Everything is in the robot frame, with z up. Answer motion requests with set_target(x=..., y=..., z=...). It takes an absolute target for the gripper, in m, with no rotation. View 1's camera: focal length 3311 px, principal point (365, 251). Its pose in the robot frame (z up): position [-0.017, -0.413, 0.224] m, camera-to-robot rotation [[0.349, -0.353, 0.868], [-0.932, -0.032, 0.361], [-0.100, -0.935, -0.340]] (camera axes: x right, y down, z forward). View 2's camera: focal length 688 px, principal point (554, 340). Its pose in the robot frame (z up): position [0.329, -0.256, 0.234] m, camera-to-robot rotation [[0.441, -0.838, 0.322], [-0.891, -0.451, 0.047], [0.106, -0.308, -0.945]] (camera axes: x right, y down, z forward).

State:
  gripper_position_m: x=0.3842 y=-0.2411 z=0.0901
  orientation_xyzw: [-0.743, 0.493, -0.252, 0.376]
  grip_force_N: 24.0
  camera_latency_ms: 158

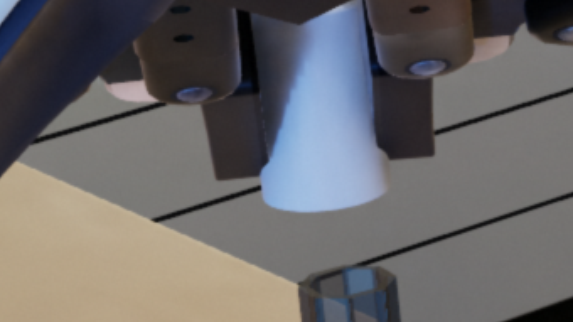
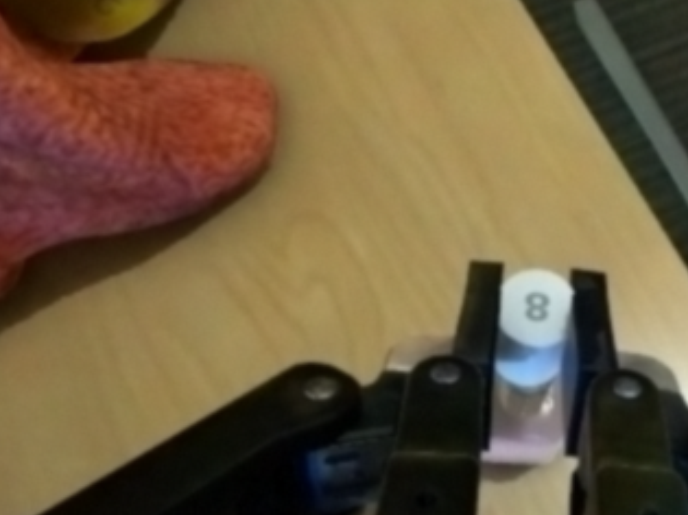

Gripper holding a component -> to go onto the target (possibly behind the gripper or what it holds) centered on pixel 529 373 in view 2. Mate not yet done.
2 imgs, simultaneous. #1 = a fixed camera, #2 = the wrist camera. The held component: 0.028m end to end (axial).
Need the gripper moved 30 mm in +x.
set_target(x=0.4142, y=-0.2411, z=0.0901)
